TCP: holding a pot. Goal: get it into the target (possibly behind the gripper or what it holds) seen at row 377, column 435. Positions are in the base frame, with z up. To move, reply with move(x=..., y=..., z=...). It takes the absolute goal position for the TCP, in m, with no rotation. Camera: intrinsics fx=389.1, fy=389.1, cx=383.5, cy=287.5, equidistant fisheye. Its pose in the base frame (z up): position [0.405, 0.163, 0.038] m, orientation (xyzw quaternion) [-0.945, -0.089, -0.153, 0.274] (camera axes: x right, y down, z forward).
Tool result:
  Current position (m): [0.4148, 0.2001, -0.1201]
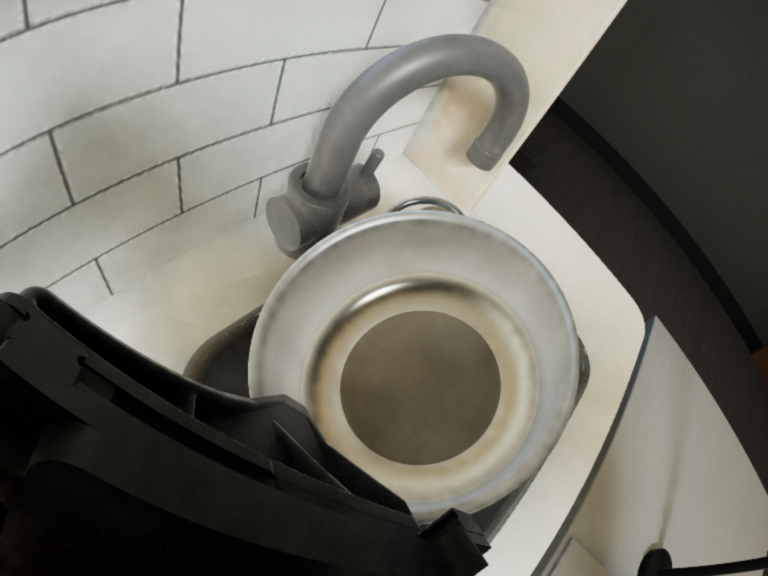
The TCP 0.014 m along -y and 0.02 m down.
move(x=0.4148, y=0.1861, z=-0.1401)
